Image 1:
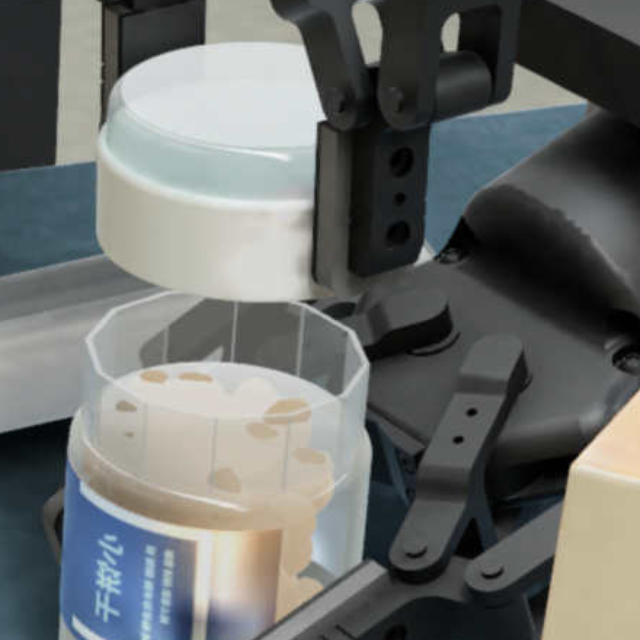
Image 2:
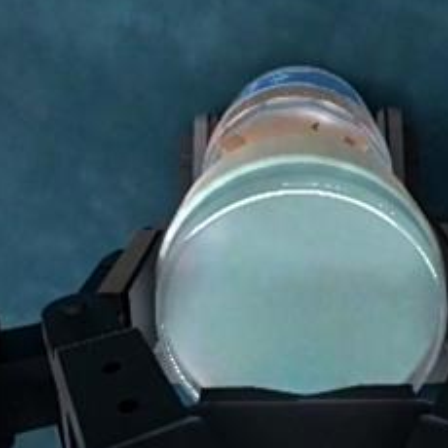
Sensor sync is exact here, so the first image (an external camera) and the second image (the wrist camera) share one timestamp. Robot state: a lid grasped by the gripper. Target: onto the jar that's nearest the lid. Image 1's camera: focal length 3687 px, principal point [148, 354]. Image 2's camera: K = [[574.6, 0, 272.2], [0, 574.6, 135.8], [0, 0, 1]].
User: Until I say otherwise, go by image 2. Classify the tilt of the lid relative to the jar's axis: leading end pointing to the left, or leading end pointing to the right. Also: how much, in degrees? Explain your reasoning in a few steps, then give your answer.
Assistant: Leading end at [297, 257]
30 mm back along its center line: [300, 315]
If it were straight, that would be at [297, 317]
The difference has a component of 3.5 px to the right
At about 4.62 px/mm, that's 3.5 / 4.62 = 0.8 mm
Its tail end leans asin(0.8 / 30) = 2° that way, so its leading end points to the left
Answer: left, 2°
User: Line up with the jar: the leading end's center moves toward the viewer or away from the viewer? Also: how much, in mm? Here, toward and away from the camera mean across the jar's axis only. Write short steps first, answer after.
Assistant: Image 2: leading end at [297, 257], jar at [296, 202]
Image 1: leading end at [255, 234], jar at [226, 350]
Let g be the gap along the axis, d the offset away from image 2's camera, and s the offset to the right in image 2
s ≈ 0.4 mm
In image 2 it looks 14.7 mm out along the axis: 0.34 g + 0.94 d = 14.7
In image 1 it looks 24.9 mm out along the axis: 0.89 g + 0.27 d + 0.36 s = 24.9
Solving: g = 25.9 mm, d = 6.3 mm
Answer: toward, 6.3 mm
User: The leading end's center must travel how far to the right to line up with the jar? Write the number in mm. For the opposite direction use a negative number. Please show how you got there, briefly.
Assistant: Leading end at [297, 257], jar at [296, 202]
Gap along the axis ≈ 25.9 mm
Pushed straight on, it lands at [297, 221]
Its miss has a component of 1.3 px to the right
Scale that way ≈ 3.23 px/mm
Offset = 1.3 / 3.23 = 0.4 mm
Answer: -0.4
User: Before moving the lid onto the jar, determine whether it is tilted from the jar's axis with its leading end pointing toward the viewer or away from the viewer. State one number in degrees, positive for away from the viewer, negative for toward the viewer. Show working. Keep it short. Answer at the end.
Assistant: Leading end at [297, 257]
30 mm back along its center line: [300, 315]
If it were straight, that would be at [297, 317]
The difference has a component of 2.1 px toward the viewer
At about 4.15 px/mm, that's 2.1 / 4.15 = 0.5 mm
Its tail end leans asin(0.5 / 30) = 1° that way, so its leading end points away from the viewer
Answer: 1
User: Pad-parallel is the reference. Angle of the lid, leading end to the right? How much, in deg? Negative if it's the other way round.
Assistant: 0
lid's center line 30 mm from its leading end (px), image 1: [260, 103]
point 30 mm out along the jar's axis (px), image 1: [233, 223]
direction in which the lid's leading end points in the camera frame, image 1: [-0.02, 0.90, 0.44]
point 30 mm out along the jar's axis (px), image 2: [296, 242]
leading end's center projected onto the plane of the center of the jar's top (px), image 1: [249, 343]
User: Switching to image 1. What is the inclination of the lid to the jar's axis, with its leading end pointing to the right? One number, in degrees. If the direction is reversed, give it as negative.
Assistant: 2
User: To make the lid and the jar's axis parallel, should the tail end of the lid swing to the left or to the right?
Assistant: right
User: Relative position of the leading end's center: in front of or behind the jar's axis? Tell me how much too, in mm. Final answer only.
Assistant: behind, 4.0 mm
